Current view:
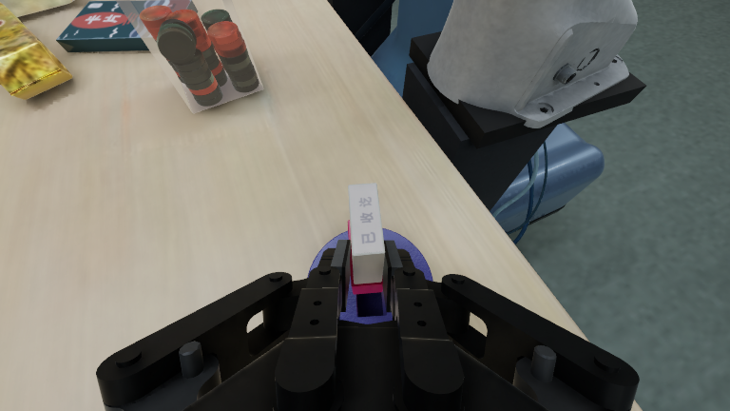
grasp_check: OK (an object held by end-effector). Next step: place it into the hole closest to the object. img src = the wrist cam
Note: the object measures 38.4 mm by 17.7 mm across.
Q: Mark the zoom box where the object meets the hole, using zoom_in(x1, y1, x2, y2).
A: zoom_in(250, 190, 460, 400)
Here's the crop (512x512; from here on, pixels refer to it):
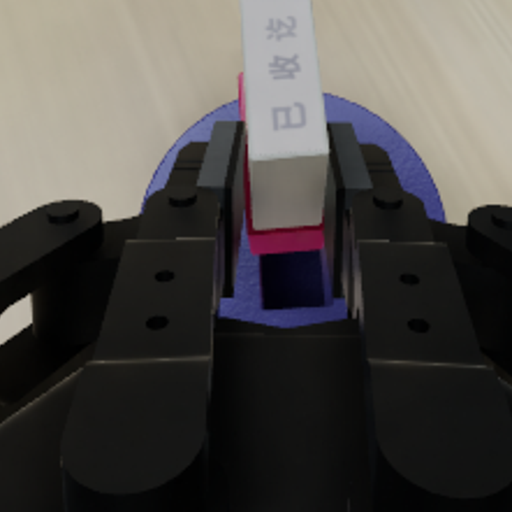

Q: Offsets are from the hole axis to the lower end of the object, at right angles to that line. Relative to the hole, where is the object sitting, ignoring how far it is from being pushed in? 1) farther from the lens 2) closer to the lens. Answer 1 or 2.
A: 1

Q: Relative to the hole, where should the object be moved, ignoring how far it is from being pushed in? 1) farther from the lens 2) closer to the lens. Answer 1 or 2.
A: 2

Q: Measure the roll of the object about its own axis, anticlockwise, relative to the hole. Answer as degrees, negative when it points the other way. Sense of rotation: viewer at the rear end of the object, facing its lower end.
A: 1.3

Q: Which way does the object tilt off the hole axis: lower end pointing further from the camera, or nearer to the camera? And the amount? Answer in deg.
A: 2.1° further

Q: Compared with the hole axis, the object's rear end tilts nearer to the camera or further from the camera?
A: nearer

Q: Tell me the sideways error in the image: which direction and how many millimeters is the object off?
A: Left, 3.3 mm

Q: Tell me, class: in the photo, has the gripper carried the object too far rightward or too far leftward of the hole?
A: It has carried it too far leftward.

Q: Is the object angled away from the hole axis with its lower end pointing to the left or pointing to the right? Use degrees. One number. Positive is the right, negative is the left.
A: -0.3

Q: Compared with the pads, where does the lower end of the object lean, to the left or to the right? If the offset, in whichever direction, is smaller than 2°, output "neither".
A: neither

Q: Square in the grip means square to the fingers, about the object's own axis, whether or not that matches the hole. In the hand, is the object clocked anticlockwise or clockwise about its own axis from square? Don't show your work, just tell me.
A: anticlockwise
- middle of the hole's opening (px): (292, 229)
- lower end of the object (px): (280, 174)
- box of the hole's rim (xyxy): [254, 157, 334, 310]
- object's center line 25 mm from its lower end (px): (280, 142)

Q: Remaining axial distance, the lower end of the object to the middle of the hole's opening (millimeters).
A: Can't tell exactly when looking along the axis: roughly 0 to 20 mm. A look from the side would help.
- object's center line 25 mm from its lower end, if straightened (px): (280, 138)
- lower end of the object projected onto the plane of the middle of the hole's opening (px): (280, 192)
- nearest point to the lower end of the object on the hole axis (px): (293, 214)
